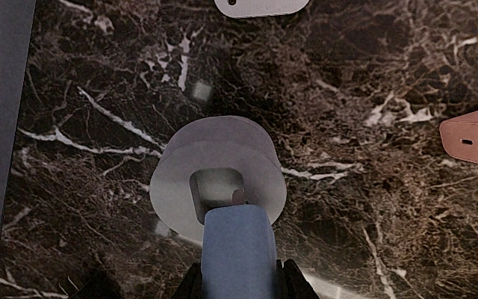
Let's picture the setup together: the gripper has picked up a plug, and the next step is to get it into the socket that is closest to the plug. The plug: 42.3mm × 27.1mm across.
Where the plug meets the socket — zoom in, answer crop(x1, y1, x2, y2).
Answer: crop(90, 39, 350, 299)
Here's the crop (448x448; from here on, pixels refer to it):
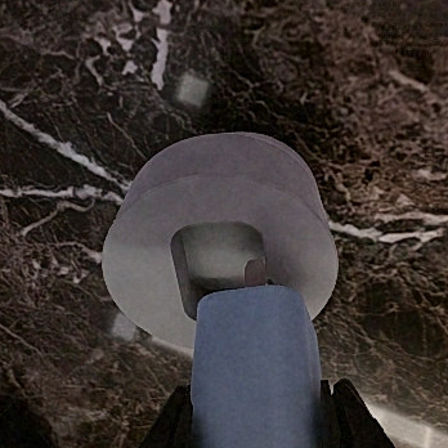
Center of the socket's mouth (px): (221, 277)
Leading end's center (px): (260, 270)
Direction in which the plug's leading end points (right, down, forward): [-0.01, -0.76, 0.66]
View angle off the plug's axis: 60.6°
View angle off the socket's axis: 43.3°
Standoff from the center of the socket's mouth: 6.0 mm
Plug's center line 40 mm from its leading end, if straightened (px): (267, 397)
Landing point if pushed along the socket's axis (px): (259, 257)

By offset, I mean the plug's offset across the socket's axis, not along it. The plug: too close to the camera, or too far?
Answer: Too close

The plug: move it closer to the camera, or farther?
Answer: Farther

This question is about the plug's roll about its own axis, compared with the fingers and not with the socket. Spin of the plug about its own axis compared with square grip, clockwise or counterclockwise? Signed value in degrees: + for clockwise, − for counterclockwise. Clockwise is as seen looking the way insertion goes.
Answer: -13.9

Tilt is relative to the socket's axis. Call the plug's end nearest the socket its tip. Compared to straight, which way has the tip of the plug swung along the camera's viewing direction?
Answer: Toward the camera

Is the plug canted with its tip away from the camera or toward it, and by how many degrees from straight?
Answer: Tip toward the camera, 18.3°

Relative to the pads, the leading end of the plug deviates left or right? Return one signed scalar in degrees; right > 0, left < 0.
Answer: -0.3

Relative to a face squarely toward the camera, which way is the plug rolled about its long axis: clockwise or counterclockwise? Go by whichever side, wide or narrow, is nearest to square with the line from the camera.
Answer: Counterclockwise

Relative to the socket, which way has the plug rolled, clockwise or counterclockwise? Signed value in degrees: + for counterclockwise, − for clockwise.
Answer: +11.3
